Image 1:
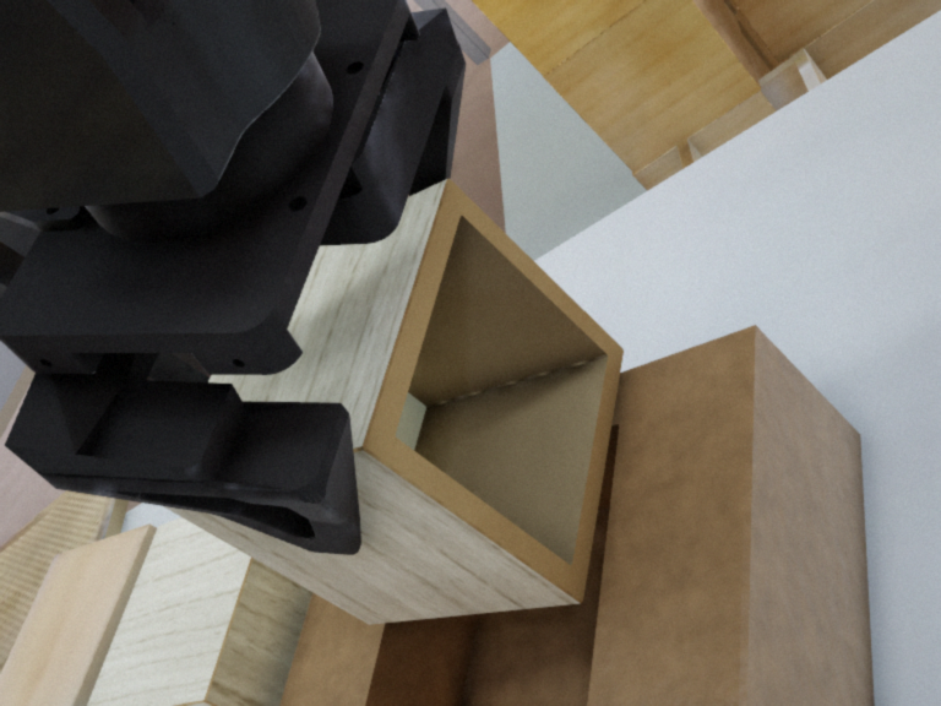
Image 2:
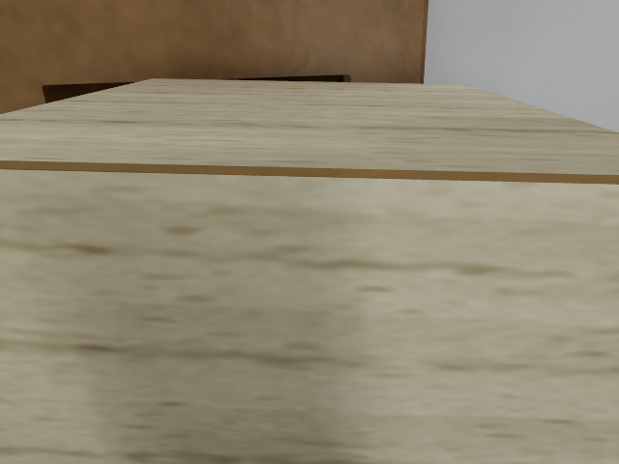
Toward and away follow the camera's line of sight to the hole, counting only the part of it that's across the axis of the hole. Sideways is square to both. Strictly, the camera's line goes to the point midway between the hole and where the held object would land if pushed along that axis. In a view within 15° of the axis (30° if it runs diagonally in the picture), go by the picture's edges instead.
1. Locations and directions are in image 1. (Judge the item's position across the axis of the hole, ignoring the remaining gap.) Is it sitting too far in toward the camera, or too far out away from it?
Too far out away from it

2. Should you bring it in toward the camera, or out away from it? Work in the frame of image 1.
In toward the camera

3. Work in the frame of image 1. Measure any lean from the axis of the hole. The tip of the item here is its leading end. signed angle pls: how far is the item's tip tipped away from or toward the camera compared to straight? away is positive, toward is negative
+2°

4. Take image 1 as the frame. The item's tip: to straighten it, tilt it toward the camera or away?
Toward, by 2°.

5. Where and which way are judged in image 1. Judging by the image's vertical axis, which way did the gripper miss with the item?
Up

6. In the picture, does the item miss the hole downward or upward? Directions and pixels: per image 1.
It misses upward in the picture.

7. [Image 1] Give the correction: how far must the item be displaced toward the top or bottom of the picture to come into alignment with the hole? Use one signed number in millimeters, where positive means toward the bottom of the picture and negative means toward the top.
+25 mm

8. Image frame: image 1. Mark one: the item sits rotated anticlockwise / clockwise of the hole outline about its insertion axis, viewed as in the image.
clockwise
